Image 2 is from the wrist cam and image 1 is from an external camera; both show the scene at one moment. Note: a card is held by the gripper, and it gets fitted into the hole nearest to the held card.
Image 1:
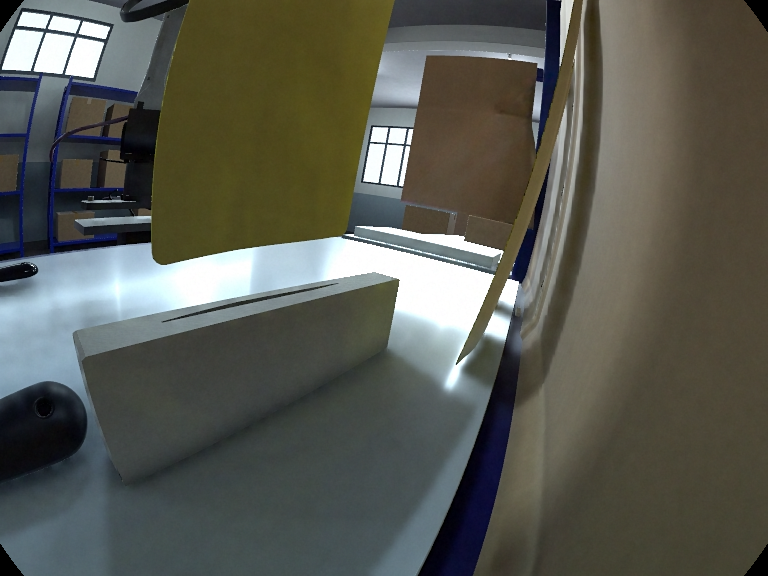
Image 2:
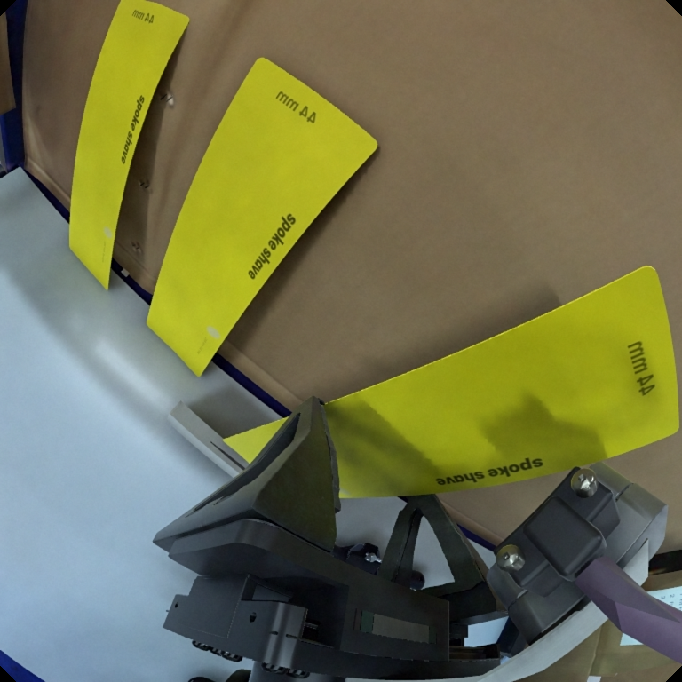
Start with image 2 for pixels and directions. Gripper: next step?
Tilt the card's rear end 6° toward the viewer, pivoting on its leading end. Move the card 4.2 mm toward the viewer. Then slide it straight in.
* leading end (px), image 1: (270, 245)
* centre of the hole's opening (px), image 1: (267, 297)
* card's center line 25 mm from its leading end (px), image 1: (280, 161)
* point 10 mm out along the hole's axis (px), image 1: (270, 267)
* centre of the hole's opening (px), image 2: (246, 471)
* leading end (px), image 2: (258, 470)
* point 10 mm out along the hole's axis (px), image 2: (250, 471)
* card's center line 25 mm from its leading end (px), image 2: (272, 469)
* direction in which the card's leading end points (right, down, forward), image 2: [-0.63, 0.37, 0.69]
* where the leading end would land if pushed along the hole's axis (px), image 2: (251, 471)
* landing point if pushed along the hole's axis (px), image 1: (265, 301)
